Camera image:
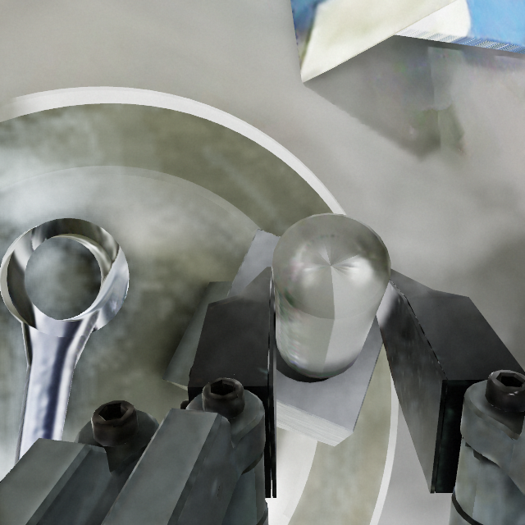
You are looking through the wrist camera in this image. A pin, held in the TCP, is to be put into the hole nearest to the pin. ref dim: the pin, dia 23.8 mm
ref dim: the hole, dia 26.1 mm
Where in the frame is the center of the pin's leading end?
(319, 336)
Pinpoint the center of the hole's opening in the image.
(308, 335)
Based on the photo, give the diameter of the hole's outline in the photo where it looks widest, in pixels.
94
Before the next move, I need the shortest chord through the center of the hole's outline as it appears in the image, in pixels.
90
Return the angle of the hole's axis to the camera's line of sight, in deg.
16
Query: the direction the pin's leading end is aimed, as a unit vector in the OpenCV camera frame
[0.04, 0.44, 0.89]
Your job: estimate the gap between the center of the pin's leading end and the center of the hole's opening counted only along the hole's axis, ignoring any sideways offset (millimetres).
2.5
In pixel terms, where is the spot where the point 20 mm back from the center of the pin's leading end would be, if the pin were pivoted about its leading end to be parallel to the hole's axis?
(326, 315)
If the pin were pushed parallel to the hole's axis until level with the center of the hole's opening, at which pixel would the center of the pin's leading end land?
(318, 339)
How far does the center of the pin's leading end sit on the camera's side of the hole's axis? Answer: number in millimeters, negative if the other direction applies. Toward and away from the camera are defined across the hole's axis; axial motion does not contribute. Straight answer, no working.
0.1
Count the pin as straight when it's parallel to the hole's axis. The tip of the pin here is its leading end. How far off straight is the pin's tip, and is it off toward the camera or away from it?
3°, toward the camera
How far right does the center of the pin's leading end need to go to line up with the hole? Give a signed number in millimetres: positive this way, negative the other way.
-2.8
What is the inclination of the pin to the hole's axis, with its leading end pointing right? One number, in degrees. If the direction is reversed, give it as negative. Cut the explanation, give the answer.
3
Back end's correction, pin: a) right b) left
a
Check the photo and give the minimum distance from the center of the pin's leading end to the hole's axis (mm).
2.8
